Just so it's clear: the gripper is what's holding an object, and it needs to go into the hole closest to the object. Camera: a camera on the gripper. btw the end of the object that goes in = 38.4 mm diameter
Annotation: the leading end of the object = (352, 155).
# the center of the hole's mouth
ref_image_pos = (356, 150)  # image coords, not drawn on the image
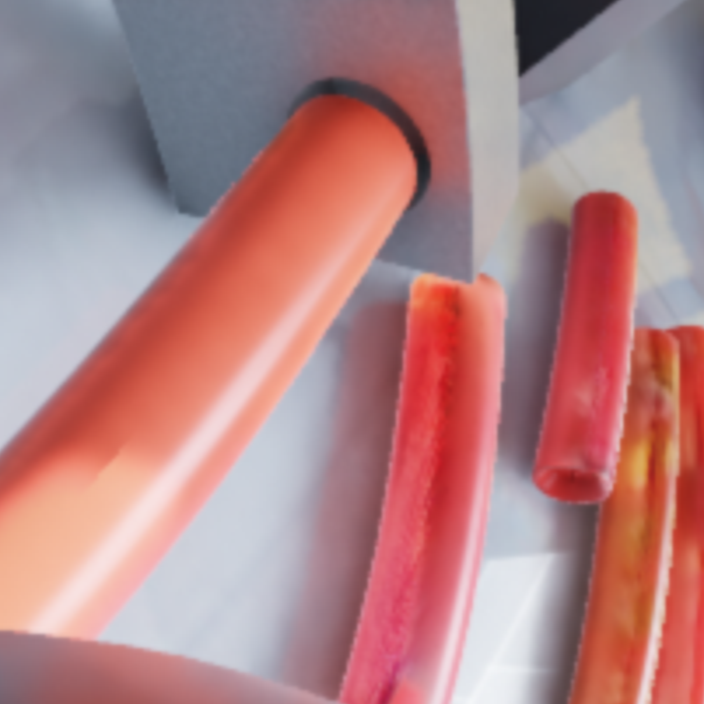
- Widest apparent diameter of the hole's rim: 163 px
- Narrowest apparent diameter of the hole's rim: 117 px
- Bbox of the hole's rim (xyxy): [285, 77, 430, 216]
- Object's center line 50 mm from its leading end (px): (263, 272)
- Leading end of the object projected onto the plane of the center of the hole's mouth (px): (353, 154)
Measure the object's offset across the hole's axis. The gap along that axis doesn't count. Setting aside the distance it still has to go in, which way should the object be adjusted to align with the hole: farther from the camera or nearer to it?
Nearer
